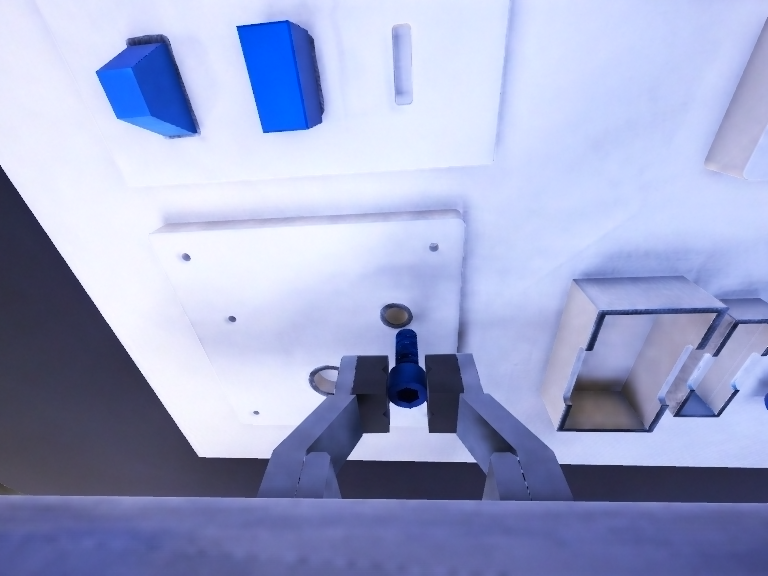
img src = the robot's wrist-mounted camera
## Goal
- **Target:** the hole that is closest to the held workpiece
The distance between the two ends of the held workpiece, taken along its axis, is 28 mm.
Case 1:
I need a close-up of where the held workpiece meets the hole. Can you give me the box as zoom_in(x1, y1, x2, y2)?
zoom_in(330, 280, 450, 400)
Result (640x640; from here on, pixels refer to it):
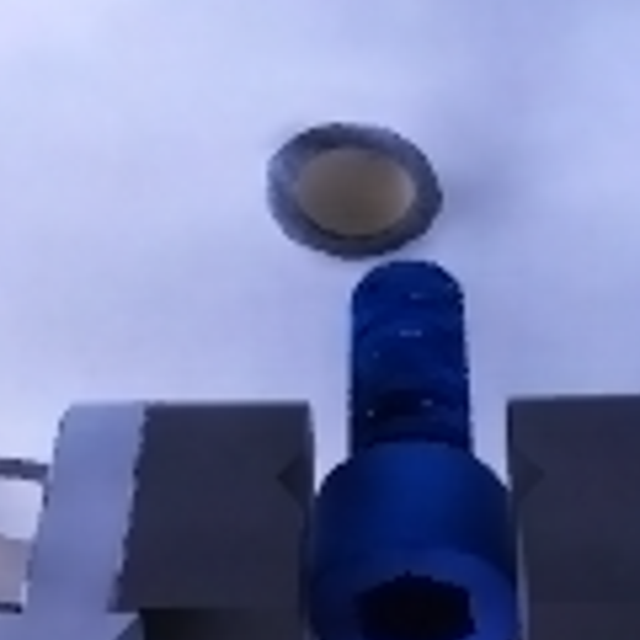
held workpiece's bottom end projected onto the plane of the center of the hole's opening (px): [406, 235]
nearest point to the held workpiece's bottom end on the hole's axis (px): [350, 256]
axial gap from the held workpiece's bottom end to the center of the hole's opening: 7 mm
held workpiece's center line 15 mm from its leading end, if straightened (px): [406, 453]
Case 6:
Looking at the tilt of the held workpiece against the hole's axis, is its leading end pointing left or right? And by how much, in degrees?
1° left
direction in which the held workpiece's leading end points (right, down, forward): [0.04, -0.53, 0.85]
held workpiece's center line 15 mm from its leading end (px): [410, 451]
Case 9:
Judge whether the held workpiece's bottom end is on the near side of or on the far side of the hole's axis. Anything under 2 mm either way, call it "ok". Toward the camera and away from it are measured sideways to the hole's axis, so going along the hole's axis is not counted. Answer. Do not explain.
far side
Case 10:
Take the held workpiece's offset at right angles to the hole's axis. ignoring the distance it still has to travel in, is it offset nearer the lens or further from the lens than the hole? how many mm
further from the lens, 4 mm
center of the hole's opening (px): [353, 194]
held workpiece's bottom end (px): [406, 298]
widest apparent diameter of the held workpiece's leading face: 114 px
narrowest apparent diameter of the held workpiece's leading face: 87 px
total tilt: 1°
